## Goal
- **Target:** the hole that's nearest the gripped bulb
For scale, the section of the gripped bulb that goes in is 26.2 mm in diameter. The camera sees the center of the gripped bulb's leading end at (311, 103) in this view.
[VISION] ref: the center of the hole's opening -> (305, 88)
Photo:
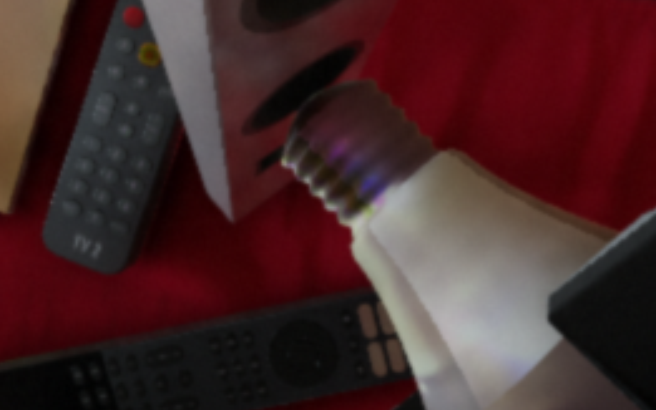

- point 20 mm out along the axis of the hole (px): (362, 159)
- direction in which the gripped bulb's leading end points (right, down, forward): [-0.70, -0.72, 0.03]
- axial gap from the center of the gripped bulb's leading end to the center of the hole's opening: 4 mm

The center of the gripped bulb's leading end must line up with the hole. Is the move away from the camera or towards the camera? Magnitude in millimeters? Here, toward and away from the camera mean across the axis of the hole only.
Hard to tell from this view: probably between 4 mm towards and 8 mm away. A closer look or another angle would help.

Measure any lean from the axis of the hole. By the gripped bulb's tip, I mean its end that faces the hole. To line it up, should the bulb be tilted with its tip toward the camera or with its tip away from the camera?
Tilt it 6.6° with its tip toward the camera.

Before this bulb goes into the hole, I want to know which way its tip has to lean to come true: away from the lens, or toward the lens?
Toward the lens

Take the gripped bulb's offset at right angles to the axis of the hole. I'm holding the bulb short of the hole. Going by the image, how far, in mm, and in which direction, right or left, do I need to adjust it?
1 mm, right
